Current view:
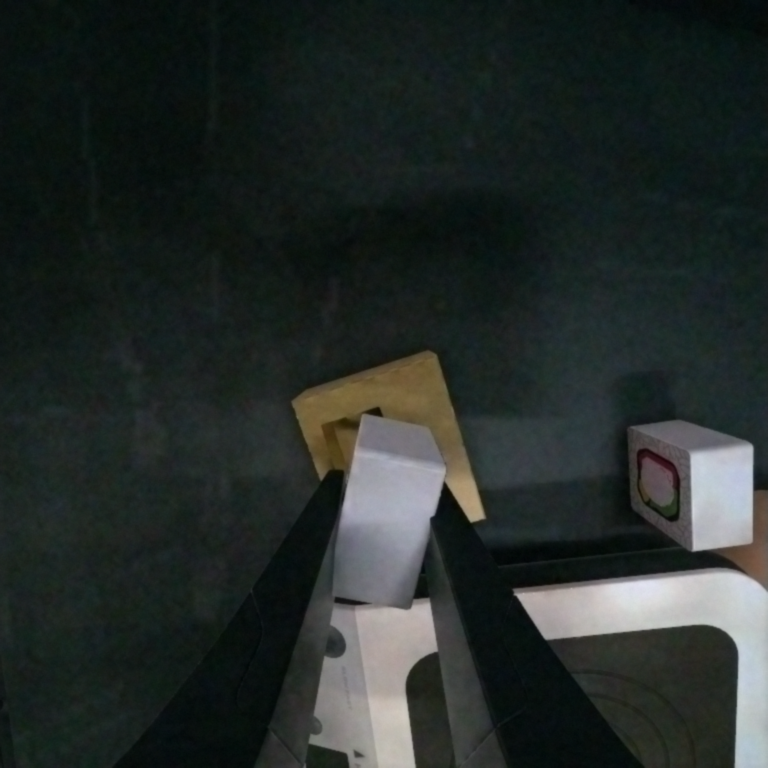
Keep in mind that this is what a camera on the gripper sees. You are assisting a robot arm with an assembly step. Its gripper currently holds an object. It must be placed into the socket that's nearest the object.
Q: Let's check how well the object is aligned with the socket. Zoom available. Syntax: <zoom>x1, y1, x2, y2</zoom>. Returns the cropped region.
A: <zoom>250, 360, 460, 570</zoom>
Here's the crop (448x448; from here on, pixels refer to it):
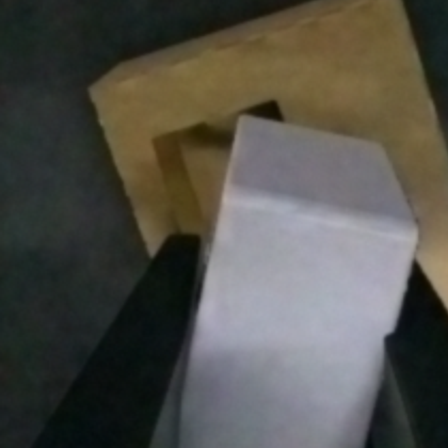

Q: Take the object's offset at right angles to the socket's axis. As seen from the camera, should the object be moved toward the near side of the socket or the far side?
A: far

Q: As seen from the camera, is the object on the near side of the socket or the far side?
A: near

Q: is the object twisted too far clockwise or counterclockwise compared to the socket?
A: clockwise

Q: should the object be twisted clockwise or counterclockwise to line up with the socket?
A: counterclockwise

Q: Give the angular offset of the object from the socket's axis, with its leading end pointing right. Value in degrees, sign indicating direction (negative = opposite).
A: -1

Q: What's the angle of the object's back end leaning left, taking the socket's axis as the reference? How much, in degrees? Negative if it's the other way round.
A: -1

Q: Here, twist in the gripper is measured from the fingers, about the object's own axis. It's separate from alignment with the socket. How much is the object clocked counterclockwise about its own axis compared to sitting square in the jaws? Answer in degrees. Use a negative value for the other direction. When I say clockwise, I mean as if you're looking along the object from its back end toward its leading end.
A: -12
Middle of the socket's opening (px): [249, 225]
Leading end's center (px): [283, 246]
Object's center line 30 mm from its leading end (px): [284, 368]
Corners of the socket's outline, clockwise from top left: [147, 139], [278, 97], [348, 308], [222, 345]
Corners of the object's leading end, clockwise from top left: [240, 110], [382, 140], [324, 373], [189, 347]
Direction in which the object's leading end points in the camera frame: [-0.01, -0.17, 0.99]
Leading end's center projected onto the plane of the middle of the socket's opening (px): [284, 209]
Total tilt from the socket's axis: 1 deg
